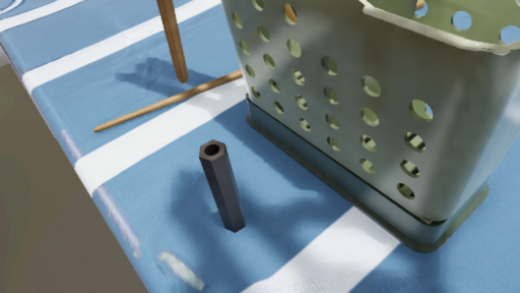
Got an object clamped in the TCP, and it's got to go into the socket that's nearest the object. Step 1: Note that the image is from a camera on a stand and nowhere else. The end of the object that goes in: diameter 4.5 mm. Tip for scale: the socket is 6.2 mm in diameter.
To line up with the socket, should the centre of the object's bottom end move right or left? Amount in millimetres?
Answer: 2 mm right
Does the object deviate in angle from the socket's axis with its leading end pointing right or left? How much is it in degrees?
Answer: 4 deg left
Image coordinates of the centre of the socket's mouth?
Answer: [211, 149]
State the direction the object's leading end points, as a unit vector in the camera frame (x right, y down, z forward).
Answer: [0.05, 0.70, 0.71]
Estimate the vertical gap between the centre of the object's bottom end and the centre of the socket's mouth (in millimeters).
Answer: 34
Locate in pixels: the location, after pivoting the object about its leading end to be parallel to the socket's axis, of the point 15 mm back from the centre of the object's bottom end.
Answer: [170, 41]
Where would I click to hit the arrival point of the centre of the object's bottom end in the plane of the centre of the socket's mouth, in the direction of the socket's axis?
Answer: [207, 152]
